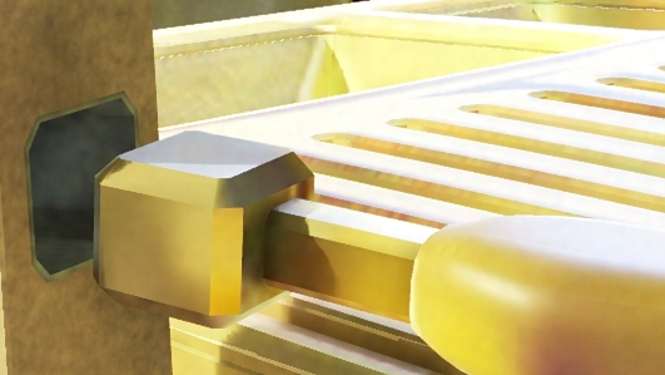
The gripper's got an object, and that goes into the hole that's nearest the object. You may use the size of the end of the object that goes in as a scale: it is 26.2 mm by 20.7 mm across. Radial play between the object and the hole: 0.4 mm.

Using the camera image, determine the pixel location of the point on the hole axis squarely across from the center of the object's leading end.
(133, 188)
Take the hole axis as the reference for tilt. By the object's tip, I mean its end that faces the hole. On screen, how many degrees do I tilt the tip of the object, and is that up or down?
6°, down
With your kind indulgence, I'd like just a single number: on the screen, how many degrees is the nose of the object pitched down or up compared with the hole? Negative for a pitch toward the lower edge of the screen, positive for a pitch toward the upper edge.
+6°
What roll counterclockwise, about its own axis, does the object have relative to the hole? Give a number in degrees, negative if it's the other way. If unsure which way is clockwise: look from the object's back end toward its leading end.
1
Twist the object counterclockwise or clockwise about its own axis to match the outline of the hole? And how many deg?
1° clockwise
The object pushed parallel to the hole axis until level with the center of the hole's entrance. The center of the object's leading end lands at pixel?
(85, 206)
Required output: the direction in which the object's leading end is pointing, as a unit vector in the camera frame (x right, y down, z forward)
[-0.83, -0.12, 0.54]
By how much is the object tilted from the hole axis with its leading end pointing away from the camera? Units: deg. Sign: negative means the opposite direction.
-1
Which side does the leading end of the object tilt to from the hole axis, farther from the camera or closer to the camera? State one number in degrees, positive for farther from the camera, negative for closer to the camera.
-1
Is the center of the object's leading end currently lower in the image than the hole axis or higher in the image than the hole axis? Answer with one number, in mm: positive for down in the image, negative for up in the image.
3.1
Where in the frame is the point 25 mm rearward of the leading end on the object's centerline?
(291, 242)
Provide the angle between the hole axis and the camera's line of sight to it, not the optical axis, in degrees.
57
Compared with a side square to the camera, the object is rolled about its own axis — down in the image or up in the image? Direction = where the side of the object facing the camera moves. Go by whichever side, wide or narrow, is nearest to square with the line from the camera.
Down
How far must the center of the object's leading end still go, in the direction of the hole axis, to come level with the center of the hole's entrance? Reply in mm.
7.8 mm
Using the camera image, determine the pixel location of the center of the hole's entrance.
(86, 184)
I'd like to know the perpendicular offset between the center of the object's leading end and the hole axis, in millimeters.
3.1
